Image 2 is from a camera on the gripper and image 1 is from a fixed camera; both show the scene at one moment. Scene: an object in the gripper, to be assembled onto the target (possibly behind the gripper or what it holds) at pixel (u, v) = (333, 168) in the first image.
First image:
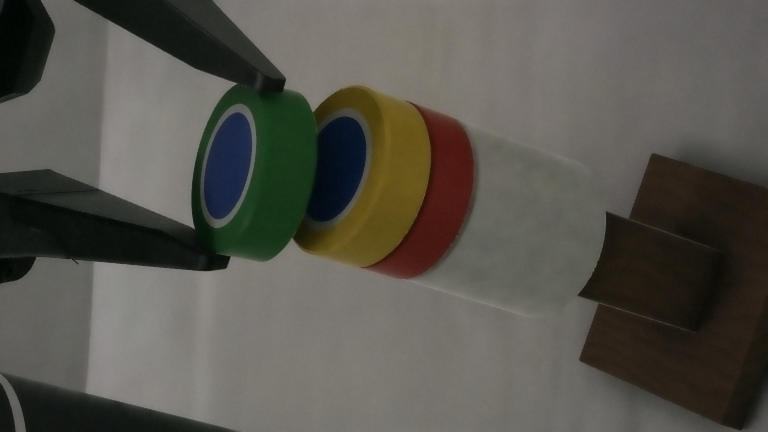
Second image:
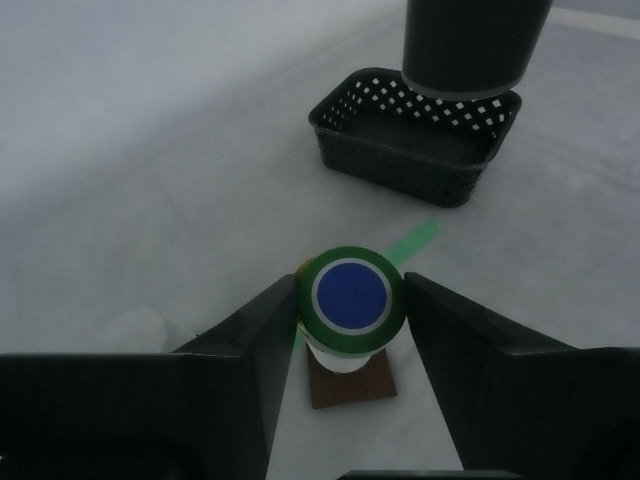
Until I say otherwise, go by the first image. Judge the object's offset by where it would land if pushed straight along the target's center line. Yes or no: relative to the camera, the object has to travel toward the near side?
Yes
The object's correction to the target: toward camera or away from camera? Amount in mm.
Toward camera, 11.6 mm.
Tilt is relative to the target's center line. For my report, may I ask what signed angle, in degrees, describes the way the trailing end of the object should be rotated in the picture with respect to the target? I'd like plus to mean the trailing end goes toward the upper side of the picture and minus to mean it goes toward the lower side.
+5°
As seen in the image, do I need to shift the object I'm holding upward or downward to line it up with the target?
upward
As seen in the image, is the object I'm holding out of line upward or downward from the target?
downward
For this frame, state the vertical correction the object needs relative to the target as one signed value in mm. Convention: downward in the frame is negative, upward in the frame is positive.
+5.6 mm
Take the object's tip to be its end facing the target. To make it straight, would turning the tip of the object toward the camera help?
No
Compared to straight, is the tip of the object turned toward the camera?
Yes
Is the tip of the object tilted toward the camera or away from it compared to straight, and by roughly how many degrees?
Toward the camera, 7°
